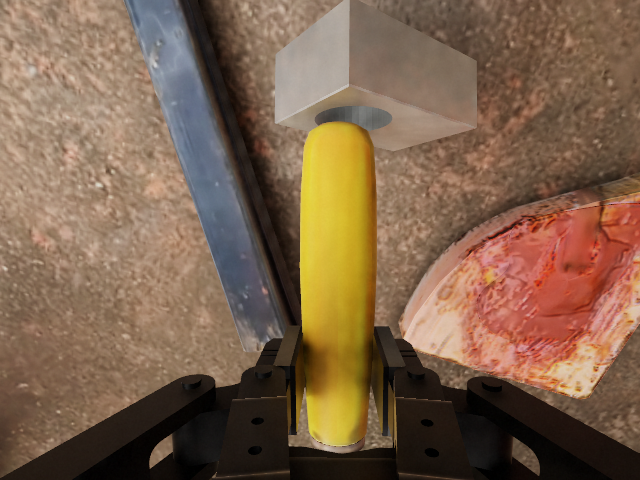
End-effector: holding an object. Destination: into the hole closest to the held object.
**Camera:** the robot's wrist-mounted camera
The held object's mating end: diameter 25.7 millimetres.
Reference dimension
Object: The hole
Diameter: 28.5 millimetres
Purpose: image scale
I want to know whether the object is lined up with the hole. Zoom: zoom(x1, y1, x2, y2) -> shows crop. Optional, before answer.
zoom(180, 60, 520, 400)
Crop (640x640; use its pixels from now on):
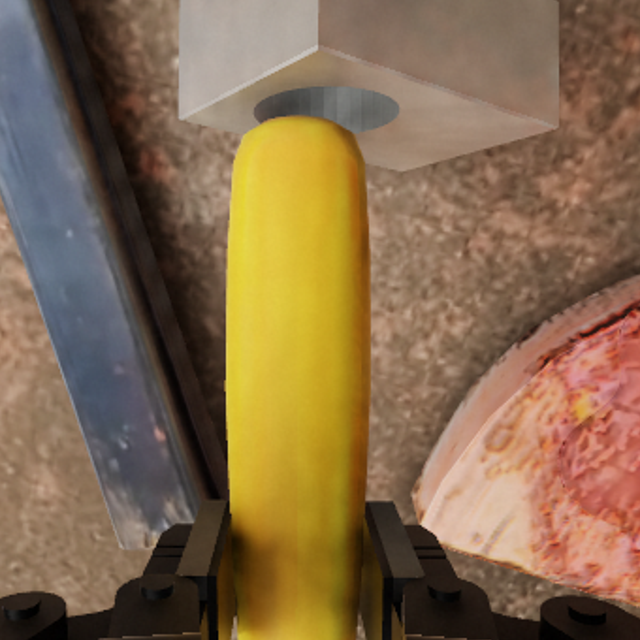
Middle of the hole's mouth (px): [325, 113]
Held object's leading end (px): [299, 122]
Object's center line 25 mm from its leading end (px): [298, 255]
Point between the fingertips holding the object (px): [297, 560]
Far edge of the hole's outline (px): [324, 135]
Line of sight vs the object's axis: 76.8 degrees
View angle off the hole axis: 71.1 degrees
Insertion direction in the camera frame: [0.01, -1.00, 0.04]
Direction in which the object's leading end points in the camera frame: [0.00, -1.00, -0.05]
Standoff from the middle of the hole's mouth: 3.5 mm
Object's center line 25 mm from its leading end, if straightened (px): [298, 254]
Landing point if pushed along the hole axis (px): [299, 104]
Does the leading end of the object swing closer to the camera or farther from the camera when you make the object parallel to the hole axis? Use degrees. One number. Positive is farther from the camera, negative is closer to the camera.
5.1
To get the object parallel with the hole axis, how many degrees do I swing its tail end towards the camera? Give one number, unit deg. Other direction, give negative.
5.1
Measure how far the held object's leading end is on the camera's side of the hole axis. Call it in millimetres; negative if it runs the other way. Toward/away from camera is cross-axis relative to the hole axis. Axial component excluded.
5.2
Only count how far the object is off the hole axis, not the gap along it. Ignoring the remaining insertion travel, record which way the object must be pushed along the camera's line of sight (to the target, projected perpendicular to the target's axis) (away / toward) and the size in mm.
Away, 5.2 mm
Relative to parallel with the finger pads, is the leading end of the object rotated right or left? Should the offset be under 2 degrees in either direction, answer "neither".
neither
